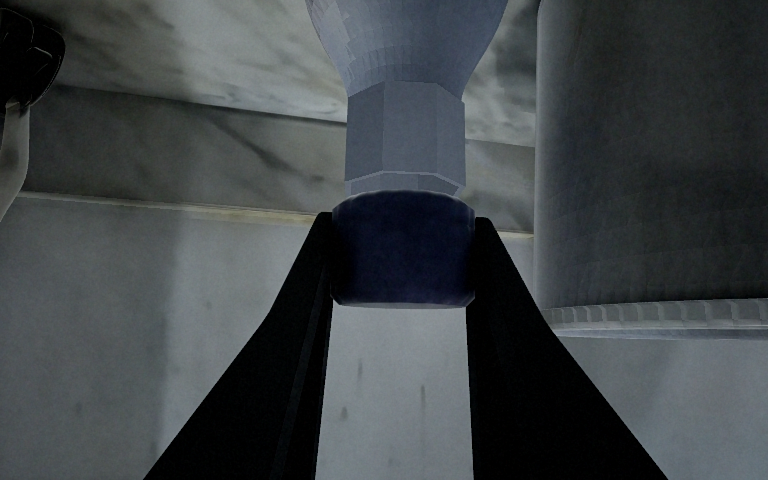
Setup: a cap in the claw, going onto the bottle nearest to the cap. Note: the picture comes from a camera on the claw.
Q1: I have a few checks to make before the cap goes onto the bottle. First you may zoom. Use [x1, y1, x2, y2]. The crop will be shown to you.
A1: [290, 120, 540, 370]
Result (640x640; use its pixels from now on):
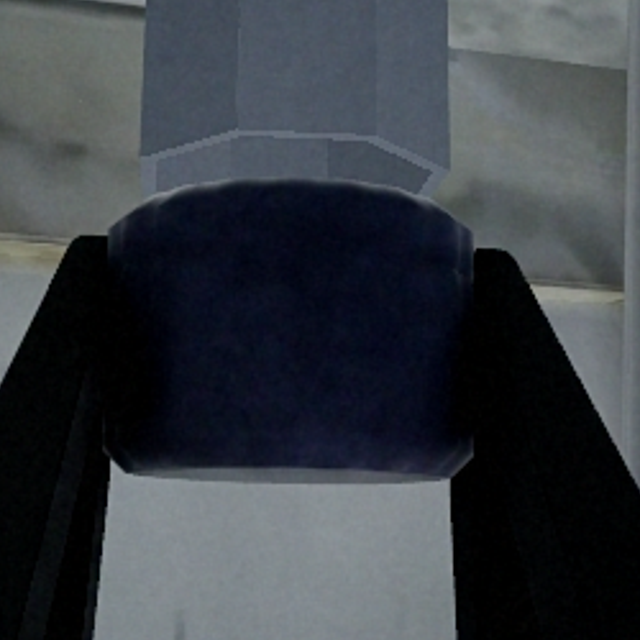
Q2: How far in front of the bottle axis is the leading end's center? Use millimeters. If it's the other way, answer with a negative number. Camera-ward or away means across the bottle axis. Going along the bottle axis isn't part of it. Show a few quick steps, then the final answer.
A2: Leading end at (289, 223), bottle at (289, 184)
Gap along the axis ≈ 2.5 mm
Pushed straight on, it lands at (290, 198)
Its miss has a component of 13.9 px away from the viewer
Scale that way ≈ 3.25 px/mm
Offset = 13.9 / 3.25 = 4.3 mm
Answer: -4.3
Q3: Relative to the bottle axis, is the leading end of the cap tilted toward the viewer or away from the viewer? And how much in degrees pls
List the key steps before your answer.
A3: If it were straight, the cap would be seen about 74° from end-on
It's seen about 75° from end-on
Its back end leans 75 - 74 = 1° away from the viewer, so its leading end points toward the viewer
Answer: Toward, 1°
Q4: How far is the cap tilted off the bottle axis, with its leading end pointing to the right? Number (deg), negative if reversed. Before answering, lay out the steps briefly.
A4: Leading end at (289, 223)
20 mm back along its center line: (286, 433)
If it were straight, that would be at (285, 432)
The difference has a component of 1.0 px to the right
At about 10.87 px/mm, that's 1.0 / 10.87 = 0.1 mm
Its back end leans asin(0.1 / 20) = 0° that way
Answer: 0
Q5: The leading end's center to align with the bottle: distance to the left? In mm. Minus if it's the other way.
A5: +0.1
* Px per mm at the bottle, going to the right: 10.8
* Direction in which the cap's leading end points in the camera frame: [0.02, -0.98, 0.19]
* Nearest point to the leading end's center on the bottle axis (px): (288, 210)
